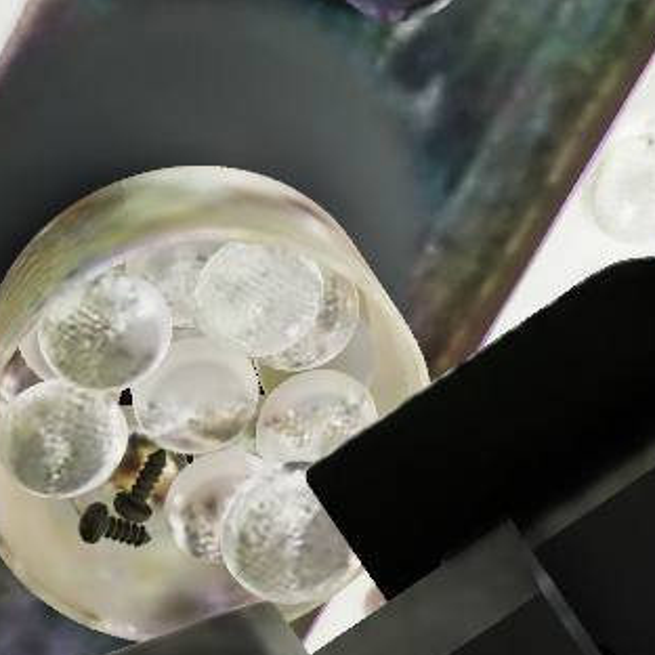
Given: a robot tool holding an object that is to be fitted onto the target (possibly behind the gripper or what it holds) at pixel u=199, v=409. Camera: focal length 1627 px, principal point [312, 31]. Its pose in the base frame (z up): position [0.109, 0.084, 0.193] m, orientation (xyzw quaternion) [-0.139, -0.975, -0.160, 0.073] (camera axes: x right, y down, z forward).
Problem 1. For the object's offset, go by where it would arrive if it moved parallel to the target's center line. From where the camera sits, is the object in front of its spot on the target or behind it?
in front

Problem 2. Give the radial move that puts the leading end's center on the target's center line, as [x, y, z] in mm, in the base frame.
[6.8, 2.0, 0.0]

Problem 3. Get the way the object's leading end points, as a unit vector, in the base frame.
[-0.02, 0.10, -0.99]

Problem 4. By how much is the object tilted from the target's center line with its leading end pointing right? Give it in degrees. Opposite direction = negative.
1

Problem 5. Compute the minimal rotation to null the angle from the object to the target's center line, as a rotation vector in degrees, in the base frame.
[-6, -1, 0]

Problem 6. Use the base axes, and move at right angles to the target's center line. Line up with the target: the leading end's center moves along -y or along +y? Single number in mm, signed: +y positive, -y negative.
2.0

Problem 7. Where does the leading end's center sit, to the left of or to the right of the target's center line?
Right

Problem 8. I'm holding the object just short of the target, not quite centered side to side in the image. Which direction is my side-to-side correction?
Leftward.
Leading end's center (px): [294, 527]
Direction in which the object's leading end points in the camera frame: [-0.14, -0.20, 0.97]
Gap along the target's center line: 31.7 mm
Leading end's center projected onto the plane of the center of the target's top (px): [248, 378]
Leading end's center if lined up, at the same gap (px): [237, 564]
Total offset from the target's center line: 7.1 mm
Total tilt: 6°
